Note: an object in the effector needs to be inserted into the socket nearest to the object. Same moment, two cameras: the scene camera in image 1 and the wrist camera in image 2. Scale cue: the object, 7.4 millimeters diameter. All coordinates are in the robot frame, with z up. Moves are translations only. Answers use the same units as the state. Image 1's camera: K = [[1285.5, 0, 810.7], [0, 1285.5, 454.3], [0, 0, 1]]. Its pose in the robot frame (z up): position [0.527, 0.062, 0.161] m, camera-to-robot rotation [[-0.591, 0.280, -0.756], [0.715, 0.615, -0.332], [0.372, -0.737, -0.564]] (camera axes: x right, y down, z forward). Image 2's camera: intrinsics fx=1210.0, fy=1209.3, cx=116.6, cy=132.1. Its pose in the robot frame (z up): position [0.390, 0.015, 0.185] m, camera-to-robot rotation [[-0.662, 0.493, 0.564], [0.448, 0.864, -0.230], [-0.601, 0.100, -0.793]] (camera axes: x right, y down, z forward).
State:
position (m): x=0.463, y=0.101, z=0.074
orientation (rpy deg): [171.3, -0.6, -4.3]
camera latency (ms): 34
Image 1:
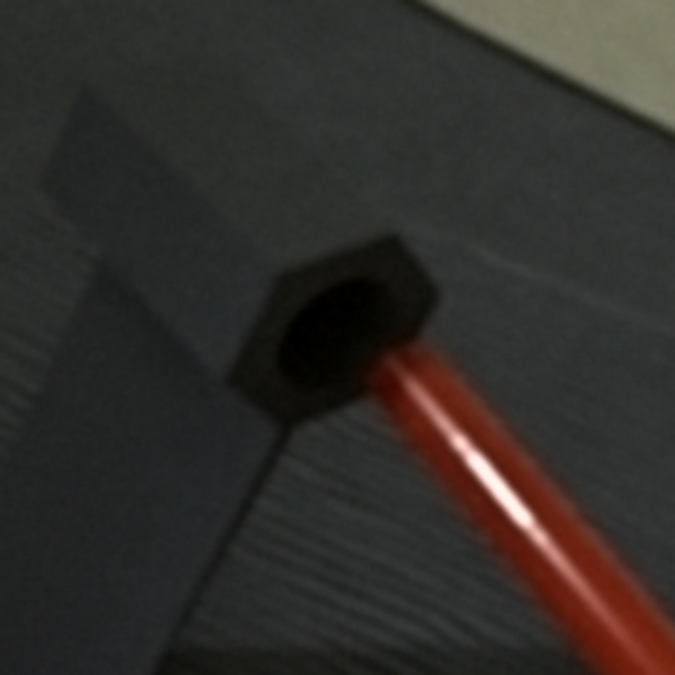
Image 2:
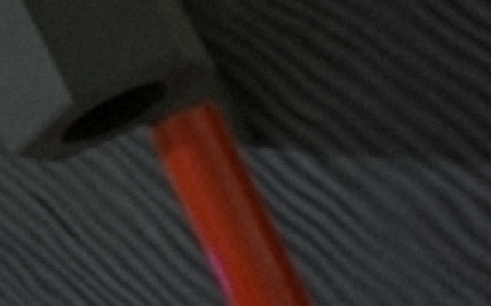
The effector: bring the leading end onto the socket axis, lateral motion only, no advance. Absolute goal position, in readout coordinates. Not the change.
x=0.468, y=0.101, z=0.077
